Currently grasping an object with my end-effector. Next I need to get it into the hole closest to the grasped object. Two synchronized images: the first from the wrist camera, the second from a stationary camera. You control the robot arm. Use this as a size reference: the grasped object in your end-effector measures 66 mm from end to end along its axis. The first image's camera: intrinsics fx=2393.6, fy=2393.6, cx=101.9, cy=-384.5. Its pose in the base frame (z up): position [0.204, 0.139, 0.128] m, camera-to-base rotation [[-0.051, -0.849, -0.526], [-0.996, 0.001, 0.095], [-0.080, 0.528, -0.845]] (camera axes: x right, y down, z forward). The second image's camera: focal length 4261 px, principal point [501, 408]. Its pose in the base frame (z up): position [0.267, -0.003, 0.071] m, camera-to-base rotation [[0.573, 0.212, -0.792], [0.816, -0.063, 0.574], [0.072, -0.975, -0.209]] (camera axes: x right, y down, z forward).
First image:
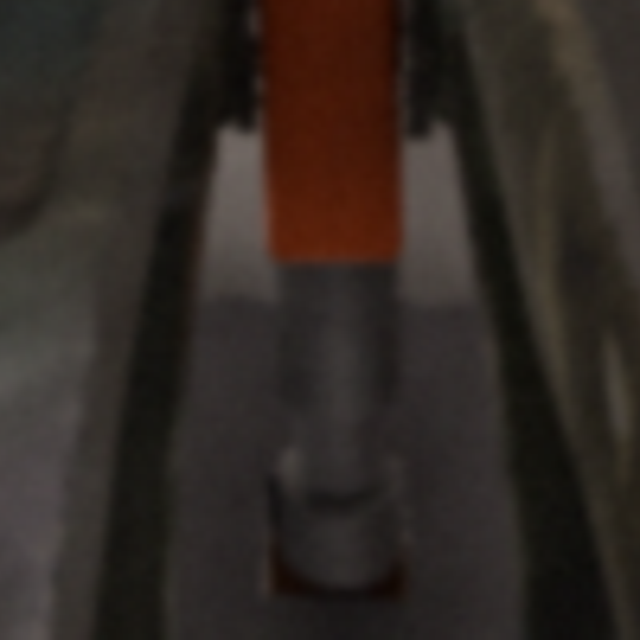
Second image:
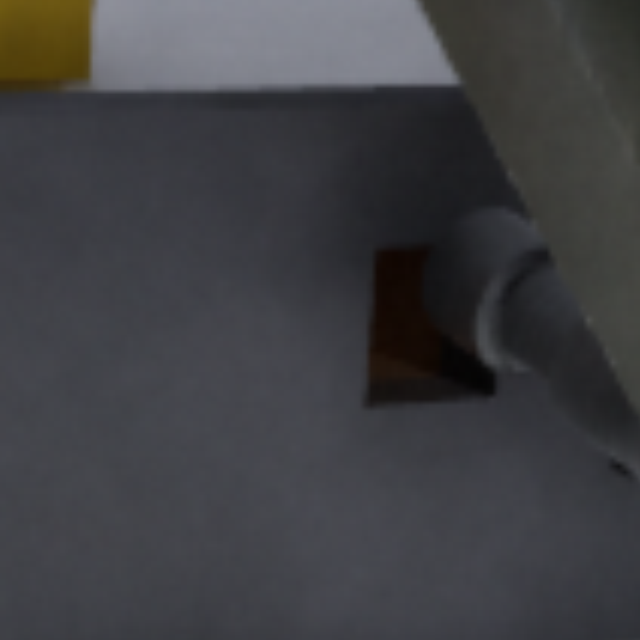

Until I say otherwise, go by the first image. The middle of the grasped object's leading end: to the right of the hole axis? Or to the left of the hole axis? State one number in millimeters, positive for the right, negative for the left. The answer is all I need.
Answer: 0.4
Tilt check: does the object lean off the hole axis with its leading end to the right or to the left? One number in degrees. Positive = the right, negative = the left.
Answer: 1
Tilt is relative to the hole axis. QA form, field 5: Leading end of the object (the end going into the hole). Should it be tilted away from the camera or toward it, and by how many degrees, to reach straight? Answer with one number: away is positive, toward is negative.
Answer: 12°
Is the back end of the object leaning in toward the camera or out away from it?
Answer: away
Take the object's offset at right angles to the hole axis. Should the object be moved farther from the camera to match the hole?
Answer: Yes
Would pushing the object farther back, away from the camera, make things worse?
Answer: No
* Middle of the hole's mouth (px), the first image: [336, 536]
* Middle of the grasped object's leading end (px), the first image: [341, 552]
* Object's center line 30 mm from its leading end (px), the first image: [332, 155]
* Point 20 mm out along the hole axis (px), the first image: [336, 329]
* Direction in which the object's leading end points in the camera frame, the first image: [0.05, 0.94, 0.33]
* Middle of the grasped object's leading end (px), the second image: [472, 268]
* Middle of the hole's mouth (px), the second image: [435, 324]
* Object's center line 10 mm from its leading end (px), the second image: [571, 338]
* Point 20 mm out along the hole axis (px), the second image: [638, 400]
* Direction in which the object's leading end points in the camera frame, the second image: [-0.56, -0.41, 0.72]
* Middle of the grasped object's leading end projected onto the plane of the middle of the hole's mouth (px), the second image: [436, 255]
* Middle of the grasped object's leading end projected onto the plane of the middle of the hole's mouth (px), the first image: [341, 589]
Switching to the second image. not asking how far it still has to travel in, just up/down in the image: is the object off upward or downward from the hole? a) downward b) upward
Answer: b
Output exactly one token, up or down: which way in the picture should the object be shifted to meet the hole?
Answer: down
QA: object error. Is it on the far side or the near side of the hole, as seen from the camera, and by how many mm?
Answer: Near side, 1.7 mm
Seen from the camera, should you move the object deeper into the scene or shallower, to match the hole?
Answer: Deeper
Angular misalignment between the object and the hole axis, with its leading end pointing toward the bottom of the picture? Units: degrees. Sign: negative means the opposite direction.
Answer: -11
